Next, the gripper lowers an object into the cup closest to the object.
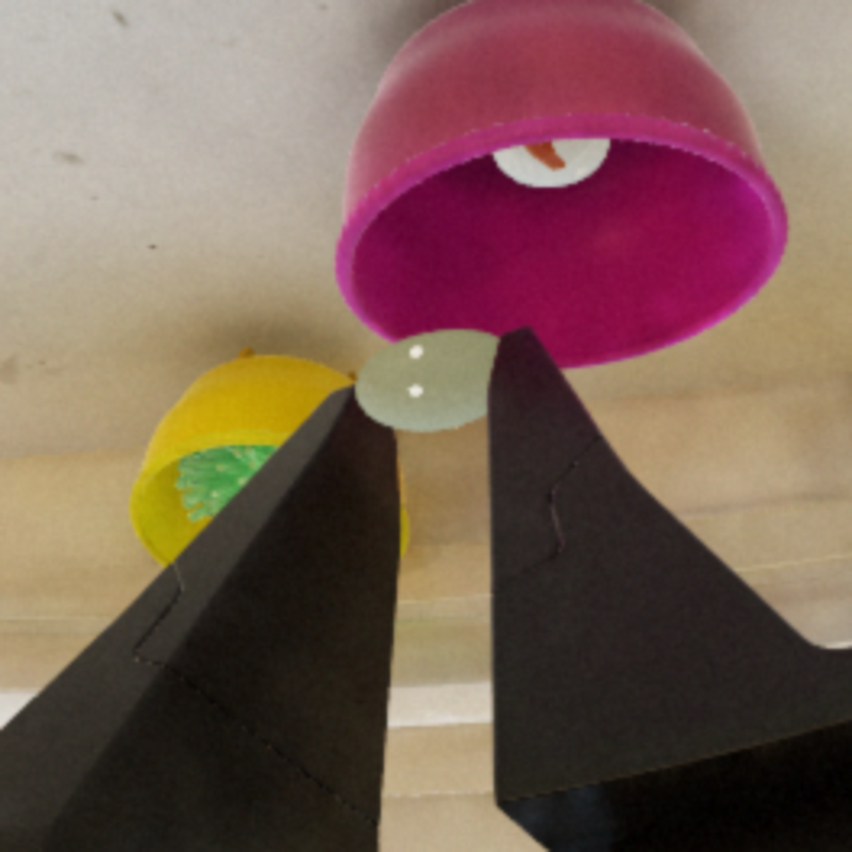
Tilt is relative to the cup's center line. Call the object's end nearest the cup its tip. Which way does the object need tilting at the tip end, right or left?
Right
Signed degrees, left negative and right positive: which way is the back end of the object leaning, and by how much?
+8°
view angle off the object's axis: 65°
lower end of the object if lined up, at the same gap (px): (574, 350)
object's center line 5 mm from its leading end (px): (440, 395)
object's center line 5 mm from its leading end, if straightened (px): (435, 395)
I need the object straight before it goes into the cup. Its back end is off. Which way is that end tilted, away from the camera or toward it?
Away from the camera.
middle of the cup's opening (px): (565, 273)
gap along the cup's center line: 11 mm
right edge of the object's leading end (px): (510, 343)
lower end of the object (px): (433, 358)
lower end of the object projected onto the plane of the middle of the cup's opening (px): (429, 281)
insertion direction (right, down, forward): [-0.04, -0.90, 0.44]
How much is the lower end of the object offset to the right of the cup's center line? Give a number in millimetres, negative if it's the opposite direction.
-17
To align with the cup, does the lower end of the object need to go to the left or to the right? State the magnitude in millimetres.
right, 17 mm
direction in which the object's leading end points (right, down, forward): [-0.17, -0.89, 0.41]
